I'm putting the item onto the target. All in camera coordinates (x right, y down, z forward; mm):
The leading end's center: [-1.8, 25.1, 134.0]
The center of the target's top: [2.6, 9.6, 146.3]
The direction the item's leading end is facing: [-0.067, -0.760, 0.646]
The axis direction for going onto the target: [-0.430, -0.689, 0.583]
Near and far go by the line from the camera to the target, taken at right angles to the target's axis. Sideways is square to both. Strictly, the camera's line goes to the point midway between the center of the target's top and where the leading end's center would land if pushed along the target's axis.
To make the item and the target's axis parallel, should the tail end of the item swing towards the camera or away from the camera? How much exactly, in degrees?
Away, 6°

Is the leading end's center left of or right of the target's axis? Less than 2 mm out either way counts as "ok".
Left

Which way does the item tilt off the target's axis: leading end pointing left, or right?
Right
